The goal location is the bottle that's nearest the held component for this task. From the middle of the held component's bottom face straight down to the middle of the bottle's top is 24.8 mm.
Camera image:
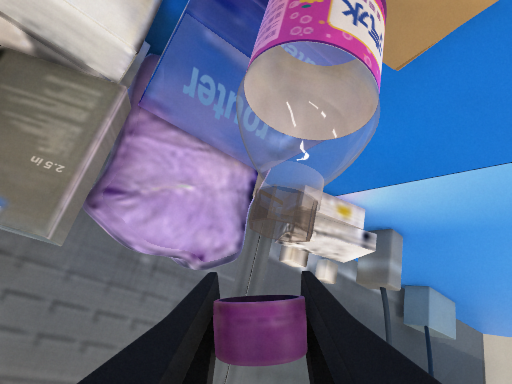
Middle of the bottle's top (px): (279, 231)
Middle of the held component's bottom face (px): (259, 298)
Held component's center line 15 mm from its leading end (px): (261, 347)
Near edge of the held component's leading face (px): (260, 302)
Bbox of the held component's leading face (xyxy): [212, 294, 305, 302]
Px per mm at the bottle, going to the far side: 0.9
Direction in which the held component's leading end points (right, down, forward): [-0.04, -0.97, 0.24]
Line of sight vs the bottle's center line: 72°
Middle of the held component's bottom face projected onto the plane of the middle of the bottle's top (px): (274, 227)
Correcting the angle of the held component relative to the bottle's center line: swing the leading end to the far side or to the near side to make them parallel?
Far side
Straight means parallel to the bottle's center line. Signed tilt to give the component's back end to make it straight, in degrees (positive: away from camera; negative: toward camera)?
-11°
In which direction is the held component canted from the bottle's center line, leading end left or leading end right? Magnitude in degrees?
Left, 15°
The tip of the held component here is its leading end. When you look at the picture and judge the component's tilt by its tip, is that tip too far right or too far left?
The tip is too far left.
